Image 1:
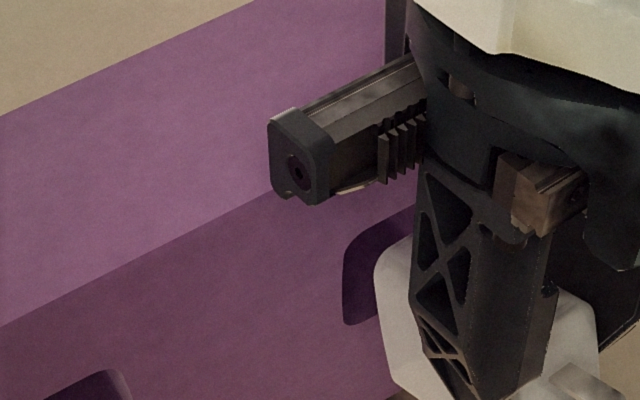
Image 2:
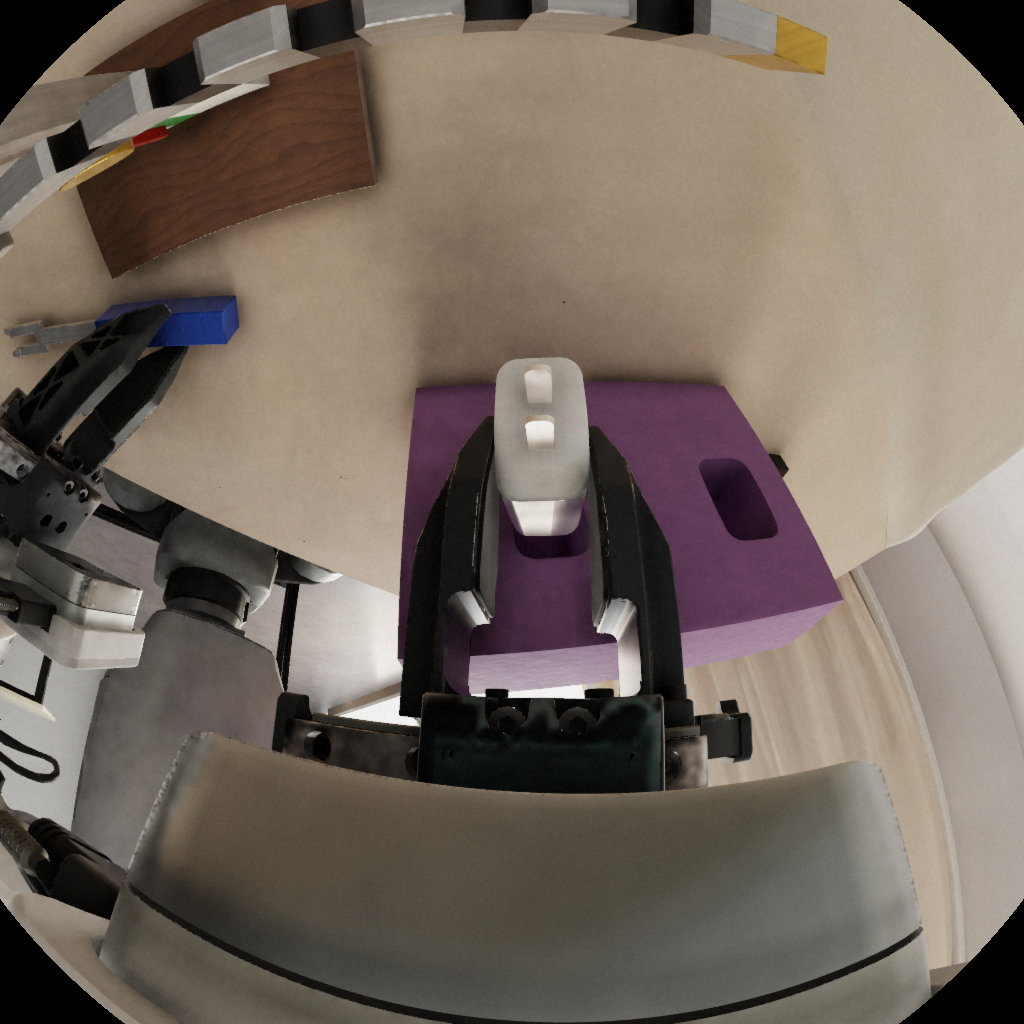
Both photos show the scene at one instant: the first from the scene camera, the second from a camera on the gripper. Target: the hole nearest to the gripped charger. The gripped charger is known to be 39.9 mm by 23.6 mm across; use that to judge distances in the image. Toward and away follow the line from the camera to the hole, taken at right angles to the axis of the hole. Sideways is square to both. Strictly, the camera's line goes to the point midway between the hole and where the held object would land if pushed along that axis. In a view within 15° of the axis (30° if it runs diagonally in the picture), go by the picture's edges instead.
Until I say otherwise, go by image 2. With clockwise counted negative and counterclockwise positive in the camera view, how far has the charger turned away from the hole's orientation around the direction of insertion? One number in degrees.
-6°

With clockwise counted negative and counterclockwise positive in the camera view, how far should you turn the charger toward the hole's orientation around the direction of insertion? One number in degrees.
+6°

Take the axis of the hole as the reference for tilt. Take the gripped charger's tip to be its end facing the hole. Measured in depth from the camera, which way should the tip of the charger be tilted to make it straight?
Toward the camera

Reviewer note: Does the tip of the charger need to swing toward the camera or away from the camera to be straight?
The tip needs to swing 25° toward the camera.

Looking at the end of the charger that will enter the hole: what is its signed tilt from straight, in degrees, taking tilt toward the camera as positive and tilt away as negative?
-25°

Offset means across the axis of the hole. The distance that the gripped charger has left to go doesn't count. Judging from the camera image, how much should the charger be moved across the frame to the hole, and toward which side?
2.0 mm toward the right

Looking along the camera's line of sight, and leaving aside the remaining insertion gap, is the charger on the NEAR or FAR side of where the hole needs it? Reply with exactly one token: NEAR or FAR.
FAR

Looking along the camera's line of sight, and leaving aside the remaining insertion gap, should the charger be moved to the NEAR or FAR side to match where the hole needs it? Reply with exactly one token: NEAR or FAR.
NEAR

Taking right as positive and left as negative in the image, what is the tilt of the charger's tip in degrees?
3°
